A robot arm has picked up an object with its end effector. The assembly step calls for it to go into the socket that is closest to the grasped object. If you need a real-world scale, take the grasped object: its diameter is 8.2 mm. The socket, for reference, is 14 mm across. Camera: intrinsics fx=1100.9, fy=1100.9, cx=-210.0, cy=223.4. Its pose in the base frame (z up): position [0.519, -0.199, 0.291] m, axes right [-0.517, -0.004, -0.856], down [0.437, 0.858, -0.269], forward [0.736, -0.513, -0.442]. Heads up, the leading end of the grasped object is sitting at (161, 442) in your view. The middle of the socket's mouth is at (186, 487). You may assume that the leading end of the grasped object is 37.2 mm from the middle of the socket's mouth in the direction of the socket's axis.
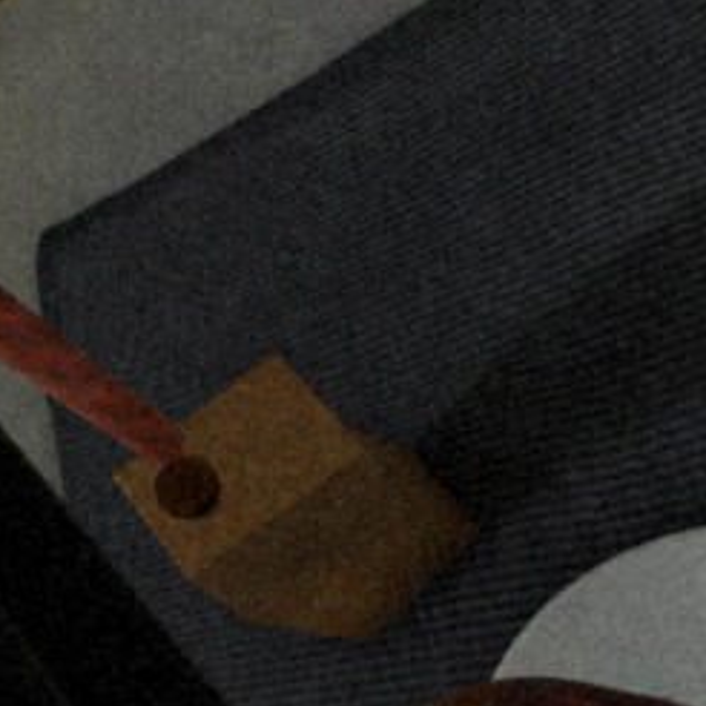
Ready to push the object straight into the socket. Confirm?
No. Swing the object's back end 6 degrees toward the top of the picture, pivoting on its leading end. Shift the object 5.5 mm to the left and 2.1 mm toward the top of the picture. Then slide it straight in.
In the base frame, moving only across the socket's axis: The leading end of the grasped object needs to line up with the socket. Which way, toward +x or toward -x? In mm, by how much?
+x, 4.9 mm
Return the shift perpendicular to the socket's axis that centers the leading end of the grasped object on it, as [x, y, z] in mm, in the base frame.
[4.9, -2.0, 2.4]
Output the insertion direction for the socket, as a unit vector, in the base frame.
[0.44, 0.00, -0.90]
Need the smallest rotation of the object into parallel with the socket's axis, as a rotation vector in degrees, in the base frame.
[5, 1, 3]
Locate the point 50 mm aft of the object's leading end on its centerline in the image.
(76, 380)
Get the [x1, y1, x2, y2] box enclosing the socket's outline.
[154, 456, 220, 519]
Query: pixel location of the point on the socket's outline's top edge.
(180, 456)
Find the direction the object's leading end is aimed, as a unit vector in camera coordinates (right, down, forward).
[0.53, 0.35, 0.78]
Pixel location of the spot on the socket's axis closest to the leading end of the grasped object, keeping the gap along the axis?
(131, 437)
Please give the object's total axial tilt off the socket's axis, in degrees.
6 degrees
